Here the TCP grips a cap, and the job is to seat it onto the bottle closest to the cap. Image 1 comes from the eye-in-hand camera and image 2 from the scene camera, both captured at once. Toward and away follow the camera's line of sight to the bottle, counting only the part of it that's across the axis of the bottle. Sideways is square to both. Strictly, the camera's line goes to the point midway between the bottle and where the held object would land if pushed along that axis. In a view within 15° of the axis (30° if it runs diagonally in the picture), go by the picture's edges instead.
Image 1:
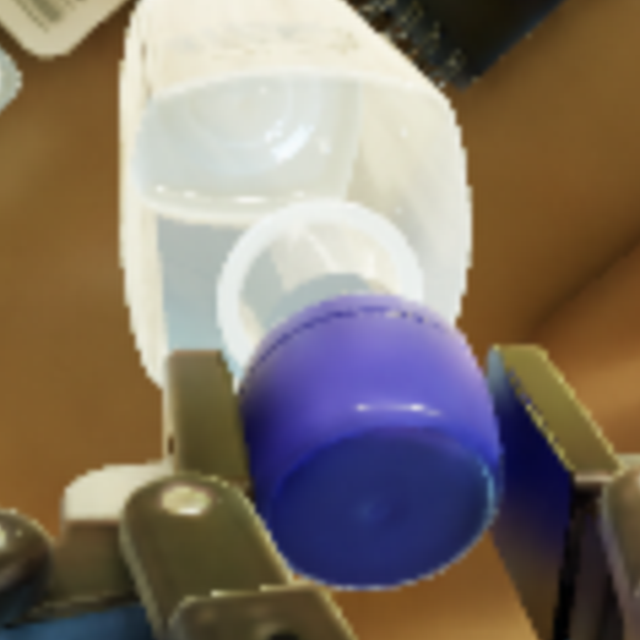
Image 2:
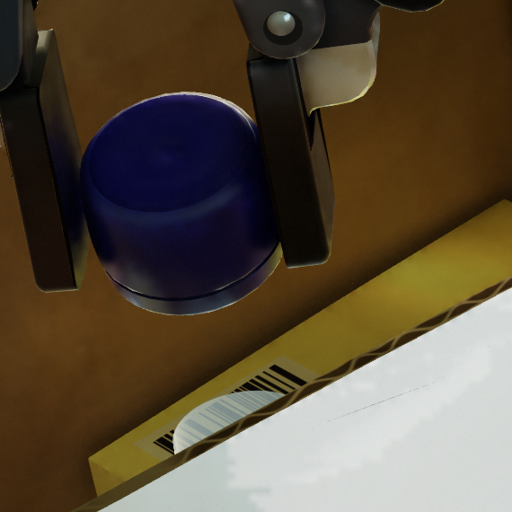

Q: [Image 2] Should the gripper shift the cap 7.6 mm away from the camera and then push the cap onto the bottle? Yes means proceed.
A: No. That move goes the wrong way. Tilt the cap's tail end 3° right and 15° away from the camera, pivoting on its leading end. Shift the cap 7.6 mm toward the camera. Then guide it straight on.
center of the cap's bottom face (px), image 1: [356, 387]
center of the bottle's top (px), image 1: [337, 345]
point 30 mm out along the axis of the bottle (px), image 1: [371, 435]
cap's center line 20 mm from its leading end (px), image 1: [378, 498]
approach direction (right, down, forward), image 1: [-0.02, -0.35, 0.94]
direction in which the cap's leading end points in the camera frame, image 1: [-0.01, -0.58, 0.82]
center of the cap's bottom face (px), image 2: [196, 247]
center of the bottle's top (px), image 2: [241, 430]
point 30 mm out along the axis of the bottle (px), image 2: [210, 278]
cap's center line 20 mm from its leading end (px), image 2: [171, 161]
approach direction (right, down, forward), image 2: [0.17, 0.83, 0.54]
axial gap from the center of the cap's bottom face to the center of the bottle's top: 31.5 mm
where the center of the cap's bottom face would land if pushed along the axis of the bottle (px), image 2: [228, 406]
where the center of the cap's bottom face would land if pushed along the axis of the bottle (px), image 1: [322, 299]
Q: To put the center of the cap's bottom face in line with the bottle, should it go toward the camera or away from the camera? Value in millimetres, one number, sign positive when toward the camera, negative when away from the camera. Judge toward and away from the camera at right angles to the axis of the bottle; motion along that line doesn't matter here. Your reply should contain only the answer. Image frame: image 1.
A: -7.7
